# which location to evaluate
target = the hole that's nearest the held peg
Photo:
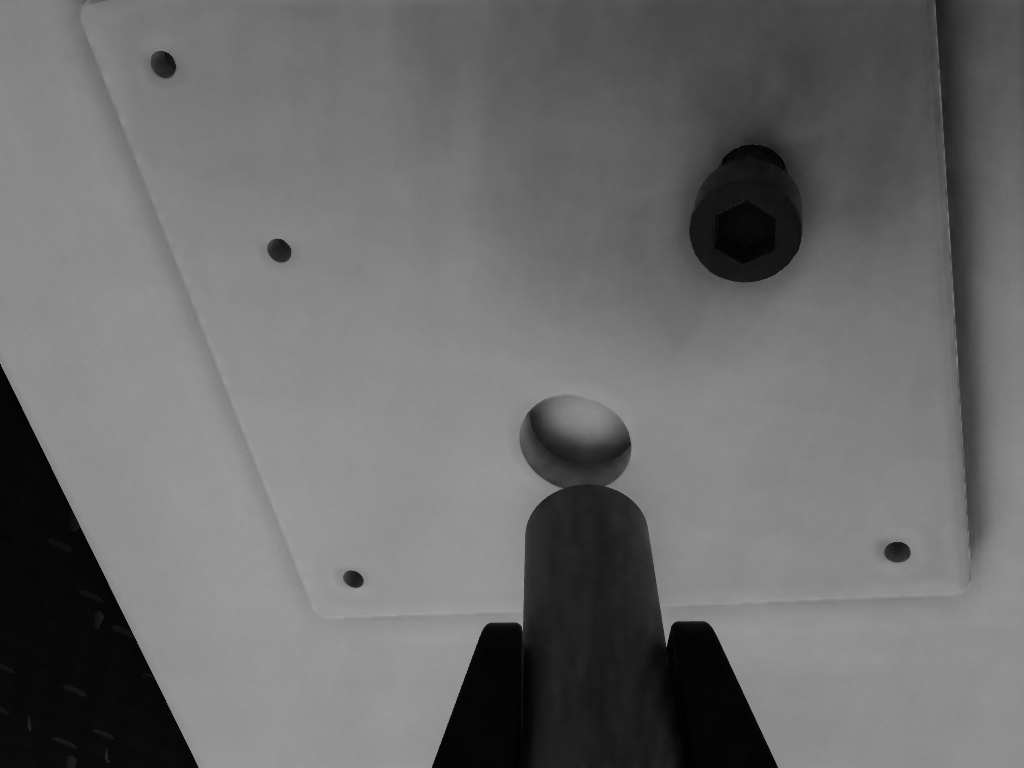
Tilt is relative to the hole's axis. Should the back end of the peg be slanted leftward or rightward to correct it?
It should be slanted leftward.
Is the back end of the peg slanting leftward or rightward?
It slants rightward.
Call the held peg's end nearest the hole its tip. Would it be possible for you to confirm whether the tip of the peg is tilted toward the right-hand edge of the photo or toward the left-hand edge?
It is tilted toward the left-hand edge.
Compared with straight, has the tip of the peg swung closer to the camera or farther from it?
farther
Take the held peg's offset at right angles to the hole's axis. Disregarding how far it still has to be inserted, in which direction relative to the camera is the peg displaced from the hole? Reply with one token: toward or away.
toward
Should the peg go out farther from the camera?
Yes
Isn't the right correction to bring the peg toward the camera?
No
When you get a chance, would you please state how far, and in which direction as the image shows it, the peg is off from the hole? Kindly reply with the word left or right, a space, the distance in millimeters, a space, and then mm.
right 5 mm
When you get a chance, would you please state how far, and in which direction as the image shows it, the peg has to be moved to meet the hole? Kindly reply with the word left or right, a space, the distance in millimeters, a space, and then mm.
left 5 mm
